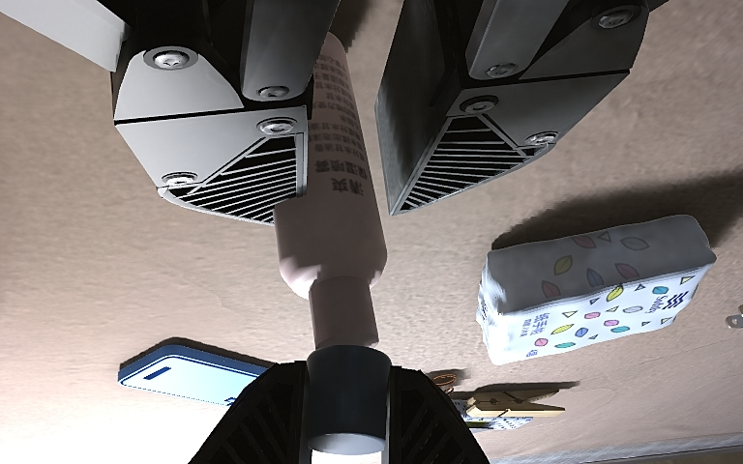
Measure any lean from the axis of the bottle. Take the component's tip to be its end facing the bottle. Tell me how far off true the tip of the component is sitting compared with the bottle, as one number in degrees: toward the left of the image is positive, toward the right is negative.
-12°
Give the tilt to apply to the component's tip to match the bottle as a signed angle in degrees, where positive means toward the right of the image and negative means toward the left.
-12°
